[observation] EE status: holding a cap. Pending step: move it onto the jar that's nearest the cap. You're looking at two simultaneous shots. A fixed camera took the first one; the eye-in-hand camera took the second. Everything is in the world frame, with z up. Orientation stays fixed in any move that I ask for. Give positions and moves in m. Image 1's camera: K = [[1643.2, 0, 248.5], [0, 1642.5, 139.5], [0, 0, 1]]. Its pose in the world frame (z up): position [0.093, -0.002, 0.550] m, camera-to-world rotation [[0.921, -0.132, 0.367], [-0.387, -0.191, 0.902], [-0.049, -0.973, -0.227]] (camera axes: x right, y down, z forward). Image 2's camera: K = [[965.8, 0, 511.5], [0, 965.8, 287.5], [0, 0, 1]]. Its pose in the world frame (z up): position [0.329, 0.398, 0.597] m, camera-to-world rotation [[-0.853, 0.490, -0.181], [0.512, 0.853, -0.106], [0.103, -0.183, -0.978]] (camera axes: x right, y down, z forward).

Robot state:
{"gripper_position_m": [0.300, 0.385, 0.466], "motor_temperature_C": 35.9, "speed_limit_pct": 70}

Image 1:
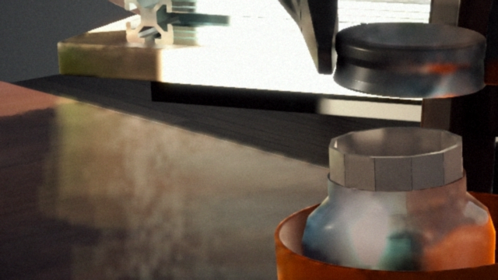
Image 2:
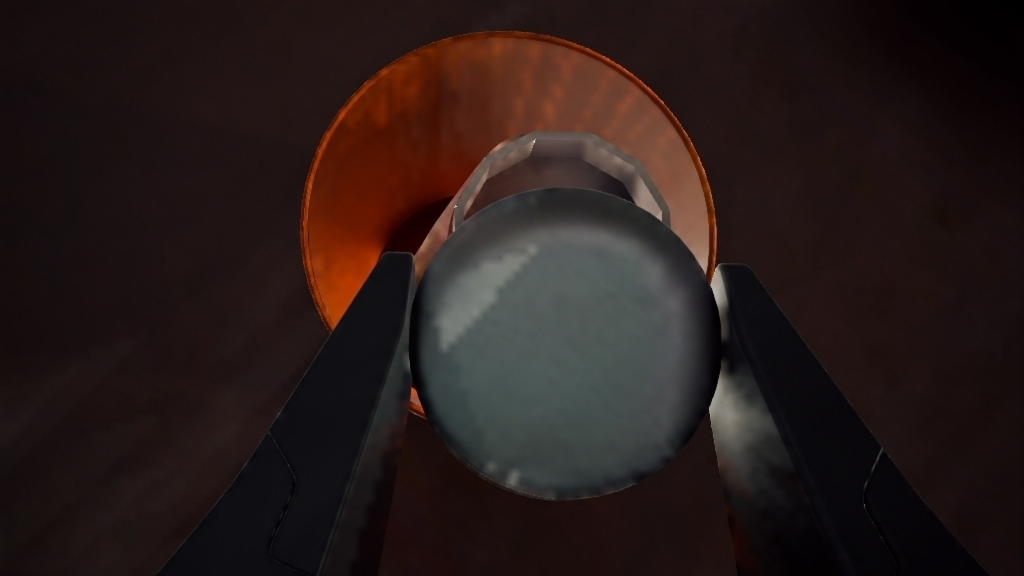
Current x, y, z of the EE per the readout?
[0.300, 0.385, 0.466]

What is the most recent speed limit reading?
70%

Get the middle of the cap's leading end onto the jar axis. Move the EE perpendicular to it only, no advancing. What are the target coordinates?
[0.287, 0.369, 0.466]

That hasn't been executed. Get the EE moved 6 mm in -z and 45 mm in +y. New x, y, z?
[0.300, 0.430, 0.460]
